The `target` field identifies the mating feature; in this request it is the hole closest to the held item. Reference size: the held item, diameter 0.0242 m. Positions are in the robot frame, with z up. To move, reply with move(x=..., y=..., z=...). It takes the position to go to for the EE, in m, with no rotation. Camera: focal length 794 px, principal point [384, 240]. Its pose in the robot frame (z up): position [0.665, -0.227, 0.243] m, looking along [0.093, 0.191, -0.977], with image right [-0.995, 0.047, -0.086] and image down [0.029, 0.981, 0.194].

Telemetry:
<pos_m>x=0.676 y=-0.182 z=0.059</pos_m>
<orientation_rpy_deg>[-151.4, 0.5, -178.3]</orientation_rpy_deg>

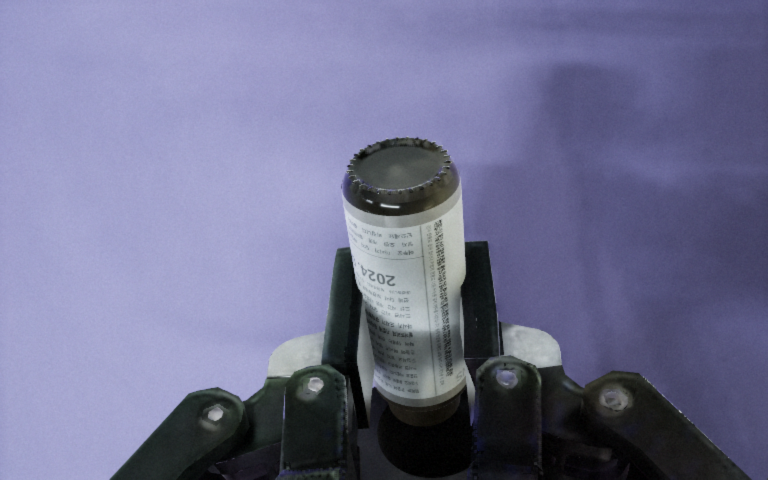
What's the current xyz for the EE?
x=0.676 y=-0.182 z=0.059
